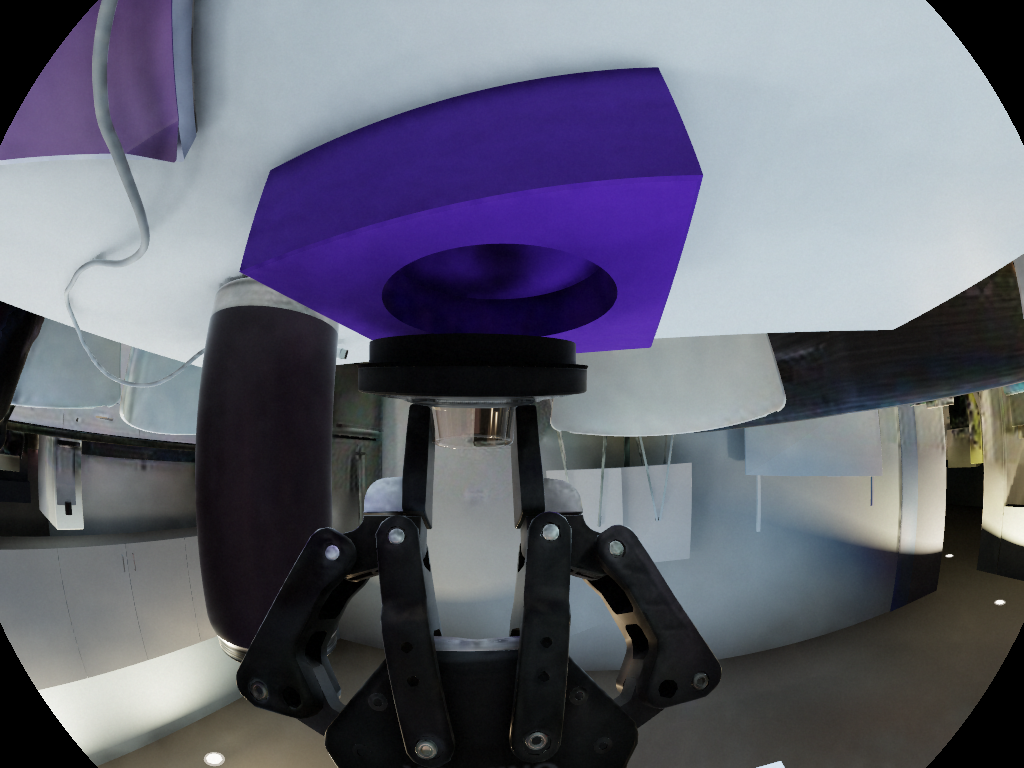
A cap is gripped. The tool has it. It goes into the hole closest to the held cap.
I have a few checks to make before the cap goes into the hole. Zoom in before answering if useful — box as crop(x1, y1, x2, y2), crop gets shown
crop(260, 50, 760, 550)
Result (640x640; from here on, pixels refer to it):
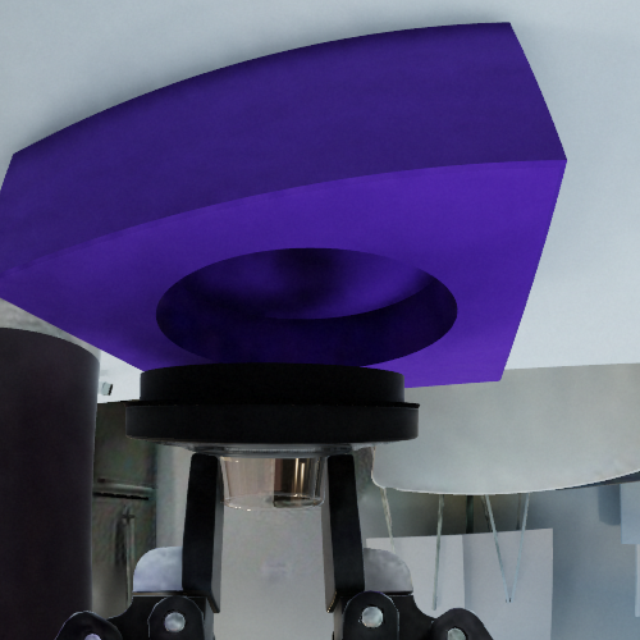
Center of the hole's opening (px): (306, 326)
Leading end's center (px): (272, 377)
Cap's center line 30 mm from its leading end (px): (271, 489)
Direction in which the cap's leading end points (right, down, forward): [0.01, -1.00, -0.02]
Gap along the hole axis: 14.6 mm
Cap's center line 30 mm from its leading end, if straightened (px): (272, 490)
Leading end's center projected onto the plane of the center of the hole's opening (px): (272, 326)
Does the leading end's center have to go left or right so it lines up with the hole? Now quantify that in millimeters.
Right, 9.4 mm
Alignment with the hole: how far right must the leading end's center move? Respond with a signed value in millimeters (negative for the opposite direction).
9.4
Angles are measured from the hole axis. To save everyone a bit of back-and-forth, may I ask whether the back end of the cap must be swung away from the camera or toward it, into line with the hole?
Toward
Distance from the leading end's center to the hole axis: 9.4 mm
